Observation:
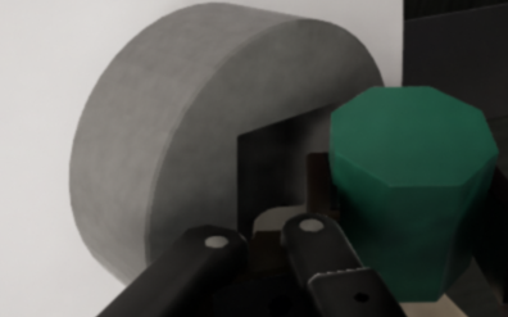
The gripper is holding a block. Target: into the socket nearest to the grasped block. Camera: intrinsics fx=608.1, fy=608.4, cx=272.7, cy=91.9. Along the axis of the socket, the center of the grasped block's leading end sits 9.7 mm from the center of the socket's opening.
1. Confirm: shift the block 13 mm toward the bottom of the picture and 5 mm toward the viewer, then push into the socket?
Not yet. Tilt the block's tail end 8.9° toward the top of the picture and 7.1° toward the viewer, pivoting on its leading end. Turn it 12.9° clockwise, as seen from its tail end. Then make that move, and push it straight in.
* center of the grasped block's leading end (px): [346, 158]
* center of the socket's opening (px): [291, 187]
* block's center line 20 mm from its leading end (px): [407, 195]
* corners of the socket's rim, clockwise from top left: [236, 134], [340, 100], [334, 229], [237, 282]
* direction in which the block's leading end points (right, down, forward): [-0.69, -0.40, 0.60]
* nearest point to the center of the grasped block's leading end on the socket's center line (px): [317, 199]
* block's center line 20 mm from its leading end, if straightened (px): [408, 181]
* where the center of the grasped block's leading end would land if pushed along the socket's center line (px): [319, 148]
